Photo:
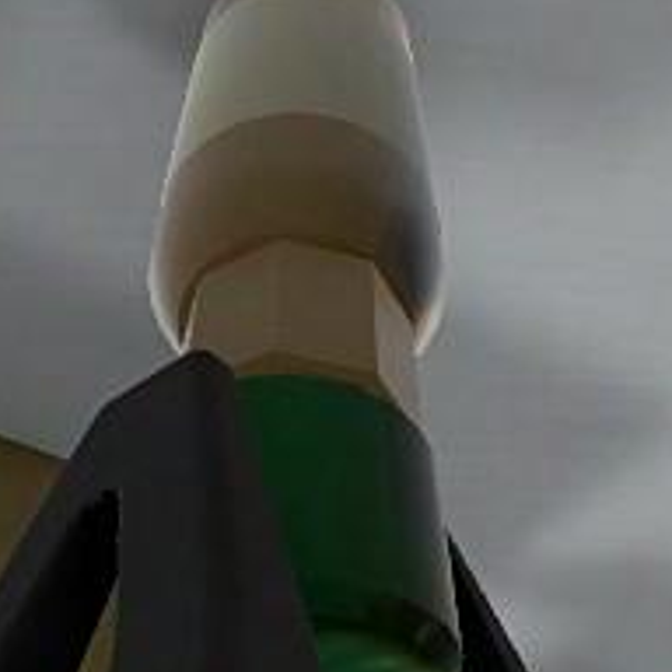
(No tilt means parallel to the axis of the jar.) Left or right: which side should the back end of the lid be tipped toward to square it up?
Left
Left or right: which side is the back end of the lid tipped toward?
Right
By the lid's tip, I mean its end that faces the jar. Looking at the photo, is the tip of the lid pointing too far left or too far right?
It's pointing too far left.
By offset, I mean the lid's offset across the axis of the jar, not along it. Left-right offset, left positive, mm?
0.8 mm
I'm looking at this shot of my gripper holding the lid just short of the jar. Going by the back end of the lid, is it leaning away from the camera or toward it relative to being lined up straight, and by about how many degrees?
Away from the camera, 4°
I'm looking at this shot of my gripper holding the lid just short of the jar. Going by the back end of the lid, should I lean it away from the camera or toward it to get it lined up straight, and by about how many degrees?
Toward the camera, 4°
